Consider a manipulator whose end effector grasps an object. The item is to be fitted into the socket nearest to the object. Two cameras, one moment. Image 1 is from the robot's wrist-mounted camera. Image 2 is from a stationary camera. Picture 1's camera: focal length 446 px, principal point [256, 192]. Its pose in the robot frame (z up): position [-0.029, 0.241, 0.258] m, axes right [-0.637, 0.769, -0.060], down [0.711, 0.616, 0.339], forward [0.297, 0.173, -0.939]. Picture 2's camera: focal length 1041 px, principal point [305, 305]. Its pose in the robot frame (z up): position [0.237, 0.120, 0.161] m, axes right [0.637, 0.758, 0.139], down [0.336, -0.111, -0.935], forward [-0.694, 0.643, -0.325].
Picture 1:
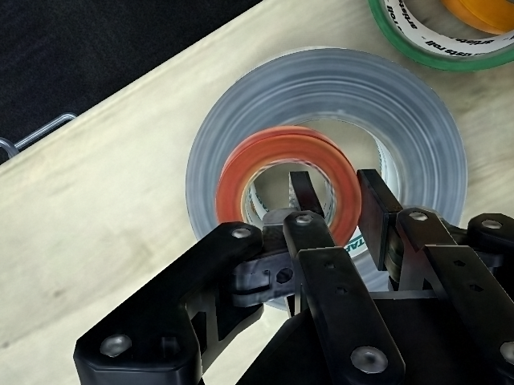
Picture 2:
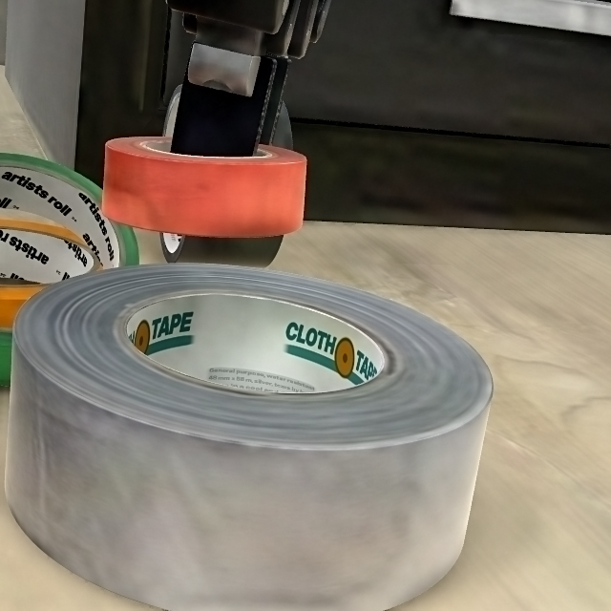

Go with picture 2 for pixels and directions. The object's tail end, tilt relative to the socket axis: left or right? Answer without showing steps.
Left
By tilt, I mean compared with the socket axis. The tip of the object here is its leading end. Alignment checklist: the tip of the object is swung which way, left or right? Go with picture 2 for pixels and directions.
right
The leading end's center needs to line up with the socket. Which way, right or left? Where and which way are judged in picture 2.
Right
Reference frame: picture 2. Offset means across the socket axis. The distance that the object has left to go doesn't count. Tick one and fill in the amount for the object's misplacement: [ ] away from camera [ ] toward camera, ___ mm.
Toward camera, 14.6 mm
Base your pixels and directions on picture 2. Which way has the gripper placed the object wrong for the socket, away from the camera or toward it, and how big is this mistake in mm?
Toward the camera, 14.6 mm.
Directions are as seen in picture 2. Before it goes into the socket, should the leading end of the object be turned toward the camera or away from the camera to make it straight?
away
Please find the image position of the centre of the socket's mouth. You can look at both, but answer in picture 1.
[322, 195]
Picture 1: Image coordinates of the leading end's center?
[286, 191]
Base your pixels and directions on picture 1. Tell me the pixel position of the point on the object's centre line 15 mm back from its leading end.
[289, 202]
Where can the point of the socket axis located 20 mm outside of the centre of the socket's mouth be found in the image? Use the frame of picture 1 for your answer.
[325, 210]
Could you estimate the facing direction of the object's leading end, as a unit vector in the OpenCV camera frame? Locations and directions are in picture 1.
[-0.01, -0.28, 0.96]
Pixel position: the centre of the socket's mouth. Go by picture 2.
[255, 339]
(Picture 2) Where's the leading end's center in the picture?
[202, 218]
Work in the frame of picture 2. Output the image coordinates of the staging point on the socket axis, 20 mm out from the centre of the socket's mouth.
[264, 275]
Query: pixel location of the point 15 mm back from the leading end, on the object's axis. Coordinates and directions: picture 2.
[206, 162]
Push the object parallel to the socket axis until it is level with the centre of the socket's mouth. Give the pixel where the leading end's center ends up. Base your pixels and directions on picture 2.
[187, 350]
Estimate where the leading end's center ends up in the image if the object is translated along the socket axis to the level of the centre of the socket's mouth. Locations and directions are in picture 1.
[286, 164]
